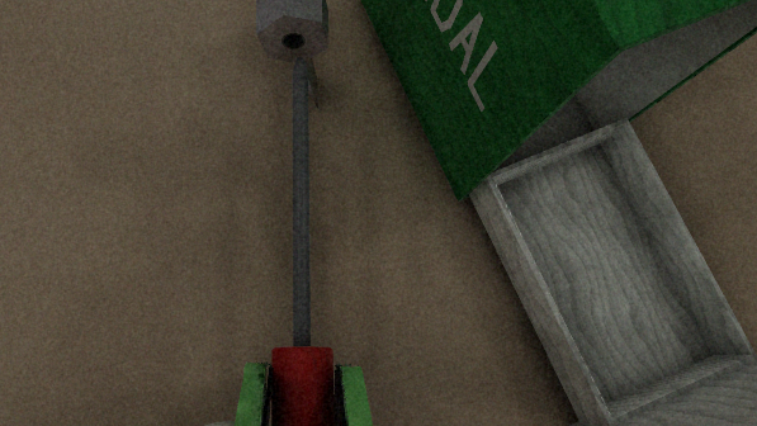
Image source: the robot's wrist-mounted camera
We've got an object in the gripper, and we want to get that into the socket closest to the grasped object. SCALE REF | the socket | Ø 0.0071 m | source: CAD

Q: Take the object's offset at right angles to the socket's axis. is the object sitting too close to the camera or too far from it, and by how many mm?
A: too far from the camera, 5.3 mm
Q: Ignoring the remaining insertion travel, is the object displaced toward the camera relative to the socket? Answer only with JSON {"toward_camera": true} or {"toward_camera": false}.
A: {"toward_camera": false}
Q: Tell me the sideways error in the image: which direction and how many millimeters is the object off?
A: Right, 2.4 mm
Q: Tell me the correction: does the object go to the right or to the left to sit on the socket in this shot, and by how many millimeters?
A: To the left, 2.4 millimeters
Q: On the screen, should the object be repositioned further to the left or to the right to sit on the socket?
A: It should be repositioned further to the left.
